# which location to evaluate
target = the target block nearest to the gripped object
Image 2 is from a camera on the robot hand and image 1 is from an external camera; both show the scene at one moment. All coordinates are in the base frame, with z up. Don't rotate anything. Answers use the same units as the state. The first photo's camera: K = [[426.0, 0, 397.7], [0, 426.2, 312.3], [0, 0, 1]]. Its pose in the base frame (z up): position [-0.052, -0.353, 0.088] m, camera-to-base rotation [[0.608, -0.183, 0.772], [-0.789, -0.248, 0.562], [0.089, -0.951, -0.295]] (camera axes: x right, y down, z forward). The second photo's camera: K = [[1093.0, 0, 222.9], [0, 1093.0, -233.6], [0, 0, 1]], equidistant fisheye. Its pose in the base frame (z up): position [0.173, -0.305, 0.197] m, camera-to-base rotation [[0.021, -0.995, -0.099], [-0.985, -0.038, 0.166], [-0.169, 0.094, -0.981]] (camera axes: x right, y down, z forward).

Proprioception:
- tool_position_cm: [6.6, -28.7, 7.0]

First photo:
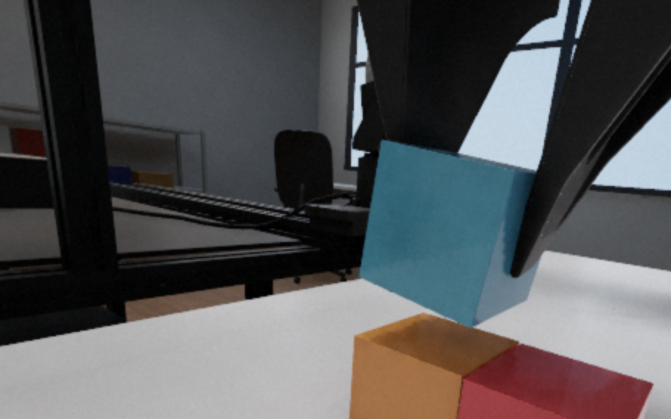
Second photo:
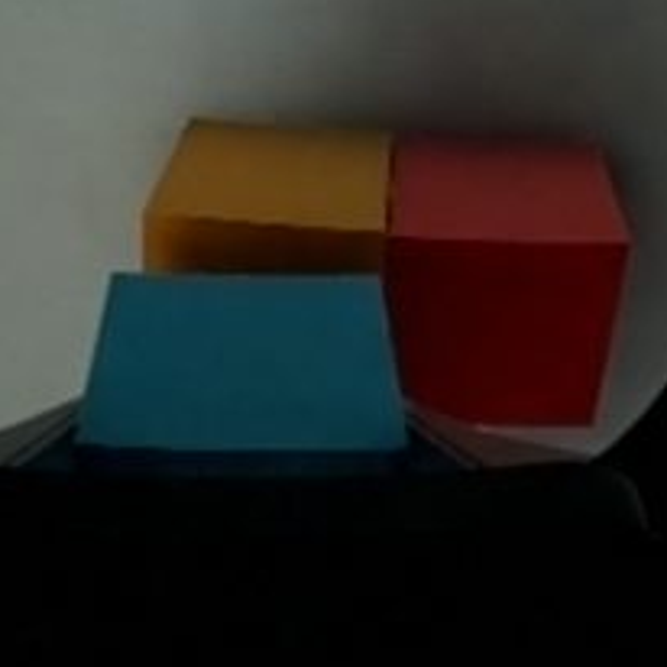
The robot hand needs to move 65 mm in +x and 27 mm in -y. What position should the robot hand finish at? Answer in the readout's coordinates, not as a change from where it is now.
[13.1, -31.4, 7.0]
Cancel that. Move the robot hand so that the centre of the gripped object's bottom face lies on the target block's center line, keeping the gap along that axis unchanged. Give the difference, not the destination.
[0.0, 0.0, 0.0]
